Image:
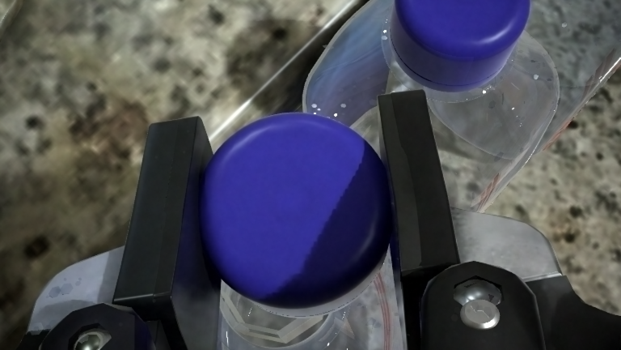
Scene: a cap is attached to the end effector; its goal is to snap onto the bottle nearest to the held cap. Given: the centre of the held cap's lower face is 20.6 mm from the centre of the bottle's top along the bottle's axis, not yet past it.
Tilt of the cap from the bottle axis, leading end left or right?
Right
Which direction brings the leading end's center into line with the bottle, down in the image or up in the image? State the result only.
Down
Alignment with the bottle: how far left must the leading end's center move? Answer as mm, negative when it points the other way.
7.2
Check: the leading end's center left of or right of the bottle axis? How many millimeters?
7.2 mm right
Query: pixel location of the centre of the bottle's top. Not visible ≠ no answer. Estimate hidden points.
(269,276)
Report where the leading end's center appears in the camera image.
(302,230)
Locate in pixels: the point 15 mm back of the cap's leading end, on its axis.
(295,210)
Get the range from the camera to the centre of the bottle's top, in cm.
14.2 cm
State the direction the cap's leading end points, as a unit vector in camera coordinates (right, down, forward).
[0.06, 0.27, 0.96]
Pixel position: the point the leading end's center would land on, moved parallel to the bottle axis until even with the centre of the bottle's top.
(306,251)
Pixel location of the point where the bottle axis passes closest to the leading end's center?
(259,257)
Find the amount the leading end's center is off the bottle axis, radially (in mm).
8.6
